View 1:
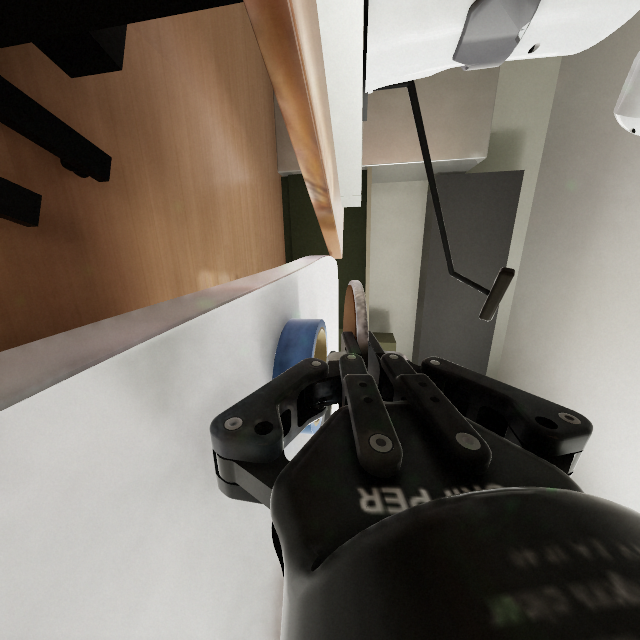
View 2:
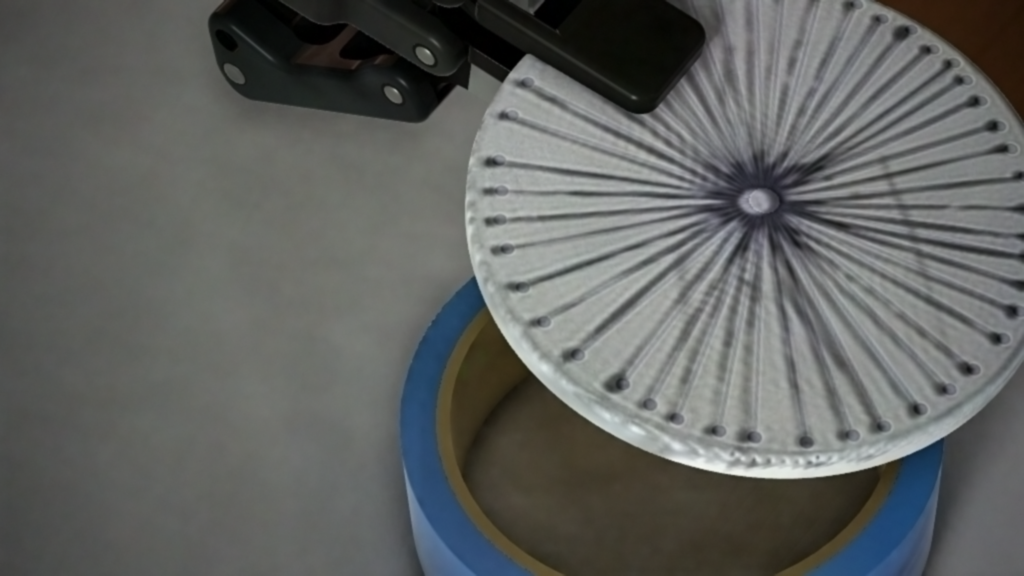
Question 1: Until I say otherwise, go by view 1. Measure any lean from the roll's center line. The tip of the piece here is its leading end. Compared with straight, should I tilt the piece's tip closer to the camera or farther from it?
Farther from the camera.
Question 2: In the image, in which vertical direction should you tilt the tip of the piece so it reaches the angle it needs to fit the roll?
Up
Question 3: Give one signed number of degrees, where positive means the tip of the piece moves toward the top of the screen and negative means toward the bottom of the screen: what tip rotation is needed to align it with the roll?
2
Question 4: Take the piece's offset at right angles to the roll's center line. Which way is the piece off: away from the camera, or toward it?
toward
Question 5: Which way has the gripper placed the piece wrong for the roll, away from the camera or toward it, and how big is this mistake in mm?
Toward the camera, 13.6 mm.
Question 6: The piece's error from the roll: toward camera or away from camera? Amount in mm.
Toward camera, 13.6 mm.
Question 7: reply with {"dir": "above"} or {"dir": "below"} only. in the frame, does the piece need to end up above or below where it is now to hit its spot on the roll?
{"dir": "below"}
